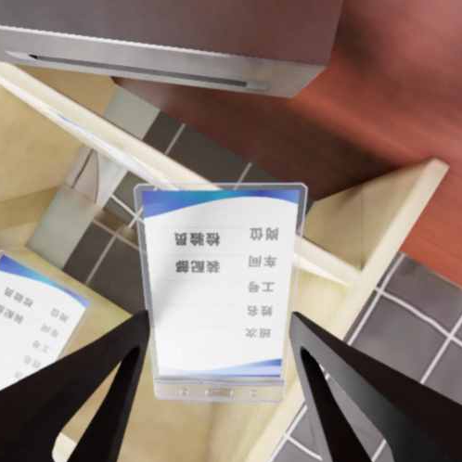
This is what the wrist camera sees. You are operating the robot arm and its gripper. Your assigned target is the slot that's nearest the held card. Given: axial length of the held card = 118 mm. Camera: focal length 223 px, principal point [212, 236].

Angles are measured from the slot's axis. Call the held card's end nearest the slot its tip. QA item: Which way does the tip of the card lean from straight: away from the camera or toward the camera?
The tip leans 3° away from the camera.
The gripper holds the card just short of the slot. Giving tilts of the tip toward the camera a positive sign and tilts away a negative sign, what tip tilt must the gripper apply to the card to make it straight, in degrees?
+3°
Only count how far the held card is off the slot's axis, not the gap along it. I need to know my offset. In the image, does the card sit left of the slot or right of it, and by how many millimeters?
Right of it, 32 mm
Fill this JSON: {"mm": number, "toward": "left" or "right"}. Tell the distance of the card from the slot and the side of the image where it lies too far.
{"mm": 32, "toward": "right"}
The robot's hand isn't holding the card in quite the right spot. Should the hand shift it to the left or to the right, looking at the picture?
It should shift it to the left.
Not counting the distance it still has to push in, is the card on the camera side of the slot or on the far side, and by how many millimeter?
On the camera side, 5 mm.
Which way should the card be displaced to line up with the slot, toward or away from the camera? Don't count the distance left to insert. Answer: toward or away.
away
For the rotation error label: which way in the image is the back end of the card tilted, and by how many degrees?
Right, 7°
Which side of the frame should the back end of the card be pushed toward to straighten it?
Left
